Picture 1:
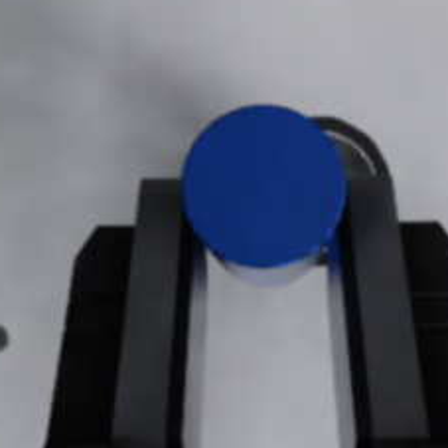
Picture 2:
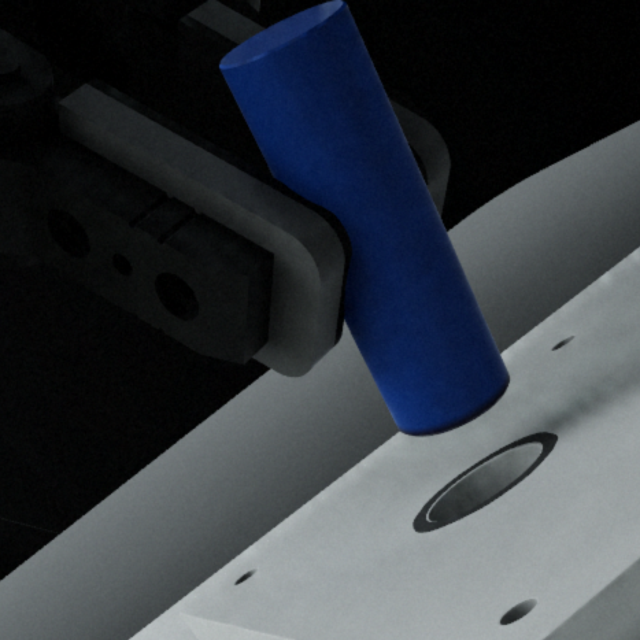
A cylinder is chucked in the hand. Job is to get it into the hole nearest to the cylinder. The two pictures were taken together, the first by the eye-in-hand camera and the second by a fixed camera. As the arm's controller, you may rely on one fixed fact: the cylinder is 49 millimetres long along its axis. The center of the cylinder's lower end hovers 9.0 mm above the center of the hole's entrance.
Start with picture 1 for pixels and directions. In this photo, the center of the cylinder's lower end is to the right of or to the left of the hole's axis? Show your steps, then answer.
Leading end at [267, 228], hole at [315, 191]
Gap along the axis ≈ 9.0 mm
Pushed straight in, it lands at [270, 219]
Its miss has a component of 44.2 px left
Scale that way ≈ 7.03 px/mm
Offset = 44.2 / 7.03 = 6.3 mm
Answer: Left
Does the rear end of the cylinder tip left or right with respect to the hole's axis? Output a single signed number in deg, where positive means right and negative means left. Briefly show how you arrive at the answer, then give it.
Leading end at [267, 228]
30 mm back along its center line: [265, 205]
If it were straight, that would be at [253, 267]
The difference has a component of 10.3 px right
At about 8.93 px/mm, that's 10.3 / 8.93 = 1.2 mm
Its rear end leans asin(1.2 / 30) = 2° that way, so its leading end points left
Answer: 2
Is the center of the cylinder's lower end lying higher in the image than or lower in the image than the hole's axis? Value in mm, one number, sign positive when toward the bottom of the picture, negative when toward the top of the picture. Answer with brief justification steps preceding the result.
Leading end at [267, 228], hole at [315, 191]
Gap along the axis ≈ 9.0 mm
Pushed straight in, it lands at [270, 219]
Its miss has a component of 29.0 px toward the bottom of the picture
Scale that way ≈ 6.97 px/mm
Offset = 29.0 / 6.97 = 4.2 mm
Answer: 4.2
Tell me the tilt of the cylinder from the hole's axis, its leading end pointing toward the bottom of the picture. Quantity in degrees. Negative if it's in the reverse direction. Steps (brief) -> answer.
Leading end at [267, 228]
30 mm back along its center line: [265, 205]
If it were straight, that would be at [253, 267]
The difference has a component of 60.4 px toward the top of the picture
At about 8.86 px/mm, that's 60.4 / 8.86 = 6.8 mm
Its rear end leans asin(6.8 / 30) = 13° that way, so its leading end points toward the bottom of the picture
Answer: 13
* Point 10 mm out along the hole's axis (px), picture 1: [314, 199]
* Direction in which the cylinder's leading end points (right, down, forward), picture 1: [0.09, 0.12, 0.99]
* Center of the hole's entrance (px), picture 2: [483, 481]
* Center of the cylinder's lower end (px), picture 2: [454, 404]
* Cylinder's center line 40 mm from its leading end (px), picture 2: [317, 109]
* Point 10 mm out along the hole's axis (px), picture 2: [441, 415]
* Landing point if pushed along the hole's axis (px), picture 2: [490, 461]
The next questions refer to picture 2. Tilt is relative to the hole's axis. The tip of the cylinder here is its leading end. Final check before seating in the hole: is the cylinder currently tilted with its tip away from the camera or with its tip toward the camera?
It is tilted with its tip 12° away from the camera.
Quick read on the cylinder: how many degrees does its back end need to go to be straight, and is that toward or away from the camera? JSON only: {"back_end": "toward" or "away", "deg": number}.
{"back_end": "away", "deg": 12}
